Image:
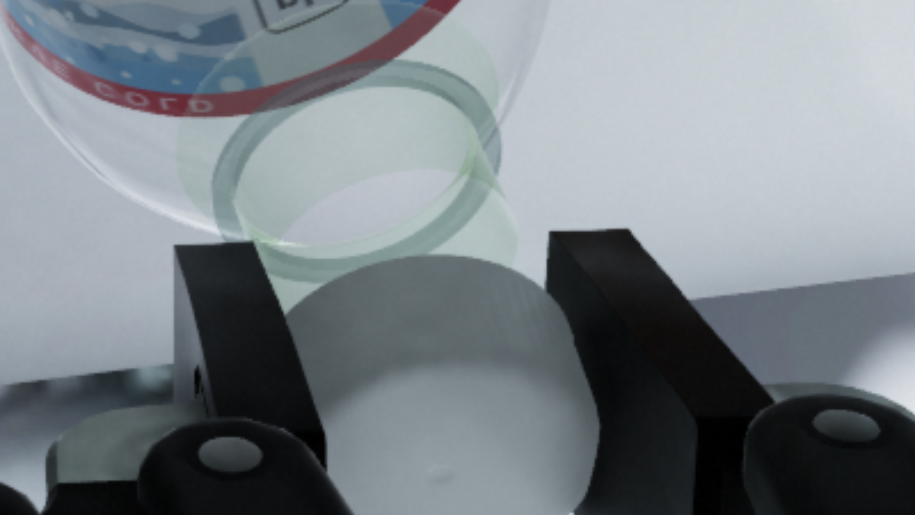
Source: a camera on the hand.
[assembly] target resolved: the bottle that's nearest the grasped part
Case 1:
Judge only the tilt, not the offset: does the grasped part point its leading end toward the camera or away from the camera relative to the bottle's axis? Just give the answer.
away
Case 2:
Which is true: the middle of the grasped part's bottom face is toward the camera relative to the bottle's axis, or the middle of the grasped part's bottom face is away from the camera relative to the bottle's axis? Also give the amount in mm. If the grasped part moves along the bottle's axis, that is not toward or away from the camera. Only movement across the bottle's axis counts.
toward, 2.1 mm
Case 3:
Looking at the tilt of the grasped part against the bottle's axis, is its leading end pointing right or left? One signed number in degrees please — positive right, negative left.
4
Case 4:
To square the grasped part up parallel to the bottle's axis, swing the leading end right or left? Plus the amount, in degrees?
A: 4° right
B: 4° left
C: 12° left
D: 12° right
B
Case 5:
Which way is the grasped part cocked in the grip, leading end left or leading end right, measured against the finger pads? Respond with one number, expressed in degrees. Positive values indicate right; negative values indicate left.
0
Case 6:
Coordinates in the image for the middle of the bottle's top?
(358, 182)
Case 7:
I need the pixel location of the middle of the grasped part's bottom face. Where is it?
(412, 376)
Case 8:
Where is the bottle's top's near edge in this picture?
(321, 81)
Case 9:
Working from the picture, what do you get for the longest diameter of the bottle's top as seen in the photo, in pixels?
299 px
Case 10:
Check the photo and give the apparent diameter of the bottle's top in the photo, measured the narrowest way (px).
202 px
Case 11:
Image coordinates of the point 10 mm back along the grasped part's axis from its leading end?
(436, 464)
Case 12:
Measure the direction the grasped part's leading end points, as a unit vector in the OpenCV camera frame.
[-0.05, -0.59, 0.81]
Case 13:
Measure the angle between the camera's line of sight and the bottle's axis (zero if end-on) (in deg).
47°
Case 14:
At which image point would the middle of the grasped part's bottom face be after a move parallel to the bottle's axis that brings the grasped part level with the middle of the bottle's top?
(337, 174)
